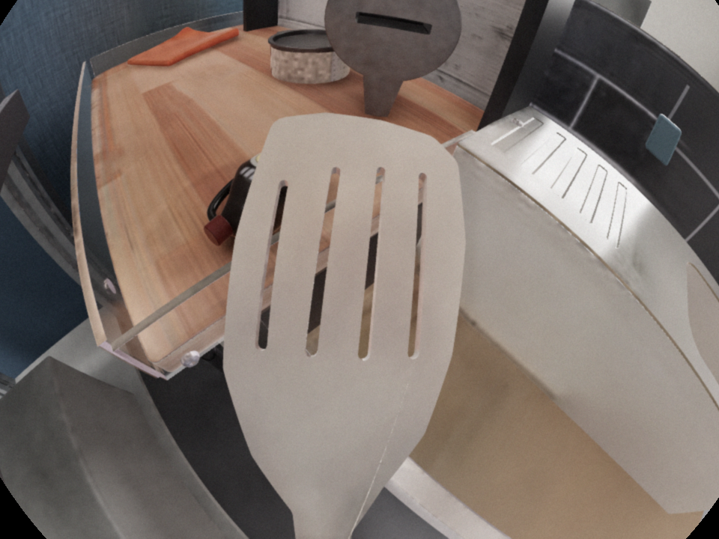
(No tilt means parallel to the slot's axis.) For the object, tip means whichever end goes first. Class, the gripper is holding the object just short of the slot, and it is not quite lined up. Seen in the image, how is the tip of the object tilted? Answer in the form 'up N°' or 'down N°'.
up 19°
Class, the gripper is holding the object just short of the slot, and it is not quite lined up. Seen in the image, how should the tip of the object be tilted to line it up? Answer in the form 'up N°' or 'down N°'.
down 19°
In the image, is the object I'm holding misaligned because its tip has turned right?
Yes
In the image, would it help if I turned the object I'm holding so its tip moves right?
No
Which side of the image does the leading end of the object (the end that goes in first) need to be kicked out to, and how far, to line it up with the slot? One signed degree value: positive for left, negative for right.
2°
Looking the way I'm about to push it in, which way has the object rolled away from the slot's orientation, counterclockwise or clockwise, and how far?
Clockwise, 3°.
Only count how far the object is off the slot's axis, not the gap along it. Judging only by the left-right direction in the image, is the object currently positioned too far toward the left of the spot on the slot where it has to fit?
Yes
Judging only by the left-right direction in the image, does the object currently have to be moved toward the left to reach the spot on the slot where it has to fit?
No
